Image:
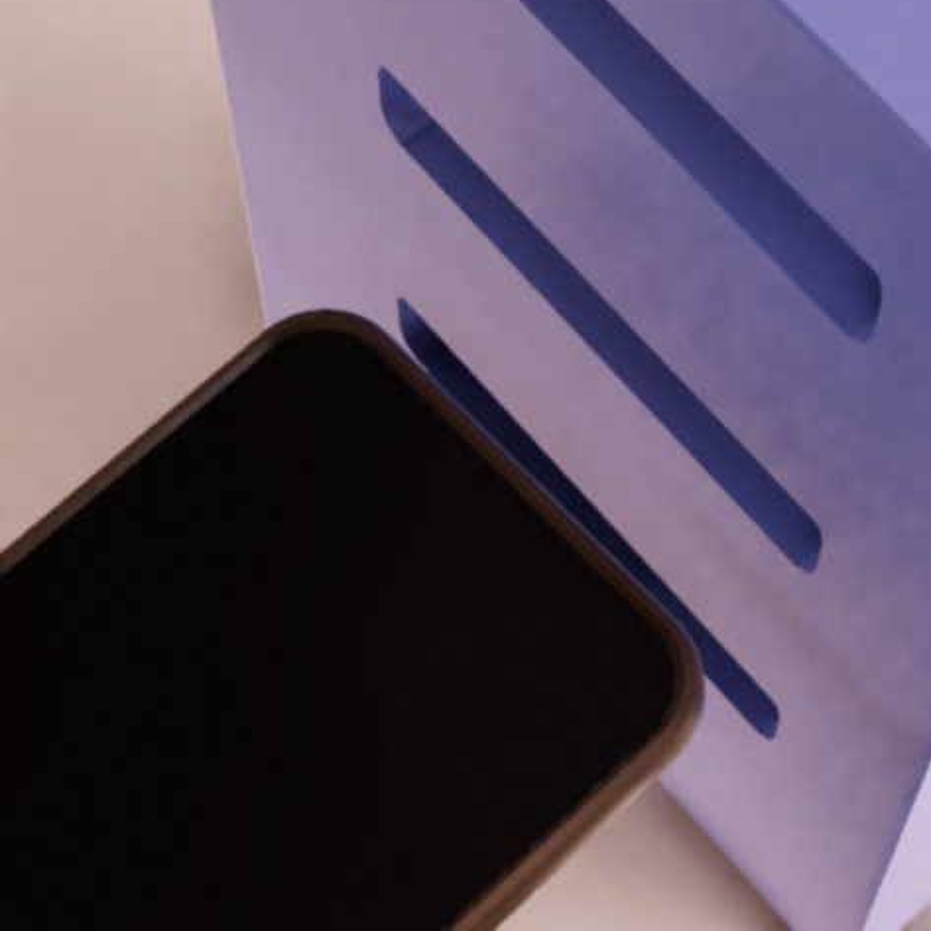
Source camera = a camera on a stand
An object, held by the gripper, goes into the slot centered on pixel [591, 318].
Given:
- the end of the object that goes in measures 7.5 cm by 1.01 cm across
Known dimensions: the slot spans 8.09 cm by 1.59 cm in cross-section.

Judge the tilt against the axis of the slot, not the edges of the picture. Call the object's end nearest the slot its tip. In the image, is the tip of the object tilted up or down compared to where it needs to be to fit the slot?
up

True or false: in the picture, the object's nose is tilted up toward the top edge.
True

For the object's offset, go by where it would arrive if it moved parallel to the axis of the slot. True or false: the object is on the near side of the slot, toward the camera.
False

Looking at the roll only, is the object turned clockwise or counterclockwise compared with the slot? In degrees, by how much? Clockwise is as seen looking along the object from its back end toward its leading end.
0 degrees

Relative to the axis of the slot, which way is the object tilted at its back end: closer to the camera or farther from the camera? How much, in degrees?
4 degrees farther

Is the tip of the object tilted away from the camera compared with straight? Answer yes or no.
no

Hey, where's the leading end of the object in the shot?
[531, 481]

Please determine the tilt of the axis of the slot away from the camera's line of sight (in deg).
72

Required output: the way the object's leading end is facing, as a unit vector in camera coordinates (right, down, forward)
[0.72, -0.65, 0.27]

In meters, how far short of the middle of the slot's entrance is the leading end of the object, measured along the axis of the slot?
0.013 m

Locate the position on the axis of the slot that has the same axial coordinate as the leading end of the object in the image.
[507, 380]

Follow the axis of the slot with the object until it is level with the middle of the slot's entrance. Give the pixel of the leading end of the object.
[611, 420]

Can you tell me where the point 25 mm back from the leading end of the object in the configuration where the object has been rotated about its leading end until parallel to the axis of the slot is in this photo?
[372, 602]
